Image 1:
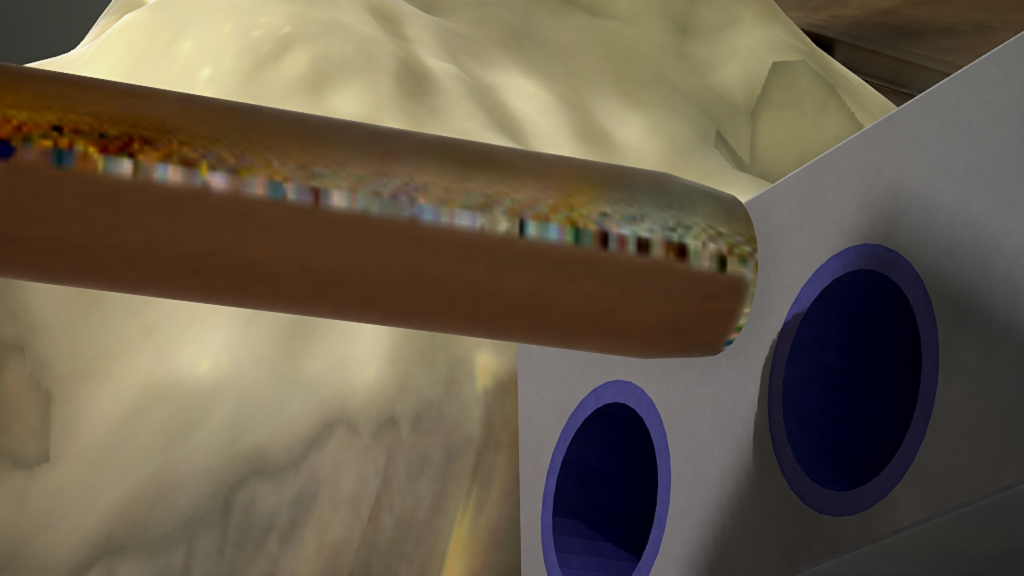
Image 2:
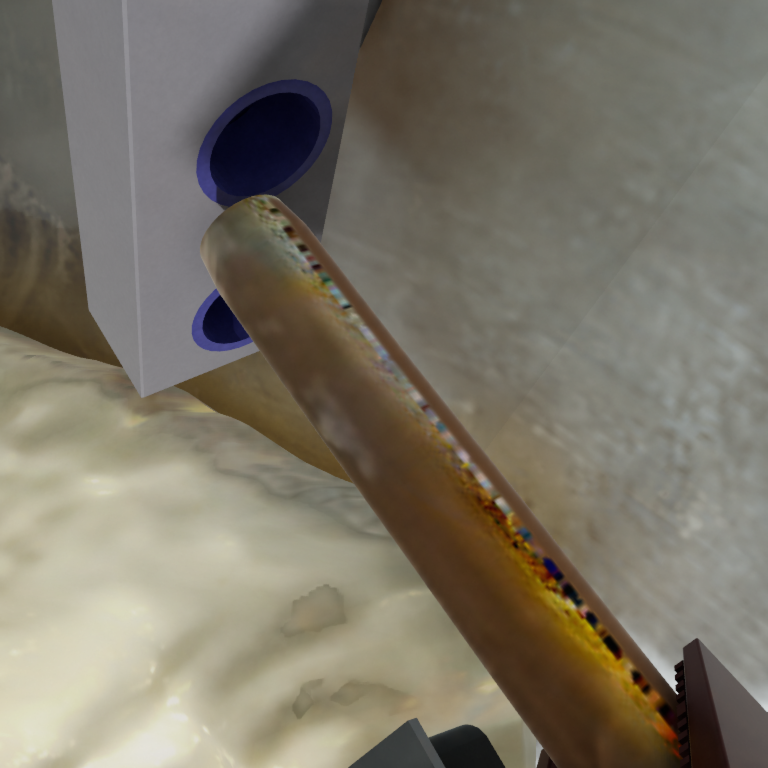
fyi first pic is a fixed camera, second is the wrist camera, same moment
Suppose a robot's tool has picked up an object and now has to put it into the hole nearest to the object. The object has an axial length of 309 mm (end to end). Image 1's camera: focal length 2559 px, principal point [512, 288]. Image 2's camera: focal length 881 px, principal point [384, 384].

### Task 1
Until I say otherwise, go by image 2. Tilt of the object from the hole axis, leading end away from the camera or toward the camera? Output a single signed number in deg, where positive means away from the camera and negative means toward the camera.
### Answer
-3

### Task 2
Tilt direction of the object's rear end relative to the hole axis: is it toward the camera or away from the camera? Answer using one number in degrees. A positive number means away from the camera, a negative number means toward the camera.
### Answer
3

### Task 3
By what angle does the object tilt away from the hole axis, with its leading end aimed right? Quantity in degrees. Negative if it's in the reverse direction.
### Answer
-1

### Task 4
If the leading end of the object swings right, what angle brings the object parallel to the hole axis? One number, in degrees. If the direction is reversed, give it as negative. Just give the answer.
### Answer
1
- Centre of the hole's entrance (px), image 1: [849, 381]
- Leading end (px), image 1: [722, 277]
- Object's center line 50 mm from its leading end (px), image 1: [414, 235]
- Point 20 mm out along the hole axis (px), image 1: [734, 359]
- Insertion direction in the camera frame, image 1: [0.86, 0.17, 0.47]
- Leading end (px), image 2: [239, 226]
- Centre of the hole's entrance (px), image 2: [267, 146]
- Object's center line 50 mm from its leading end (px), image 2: [351, 373]
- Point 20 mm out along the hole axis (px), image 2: [306, 197]
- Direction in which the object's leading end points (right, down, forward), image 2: [-0.58, -0.75, 0.33]
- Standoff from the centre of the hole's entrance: 15.5 mm
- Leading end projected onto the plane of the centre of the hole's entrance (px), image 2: [210, 186]
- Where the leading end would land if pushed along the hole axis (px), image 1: [808, 295]

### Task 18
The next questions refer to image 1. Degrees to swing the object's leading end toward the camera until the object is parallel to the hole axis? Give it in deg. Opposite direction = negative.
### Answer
-1

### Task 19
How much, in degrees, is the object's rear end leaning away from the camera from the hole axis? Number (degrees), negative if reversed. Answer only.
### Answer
1
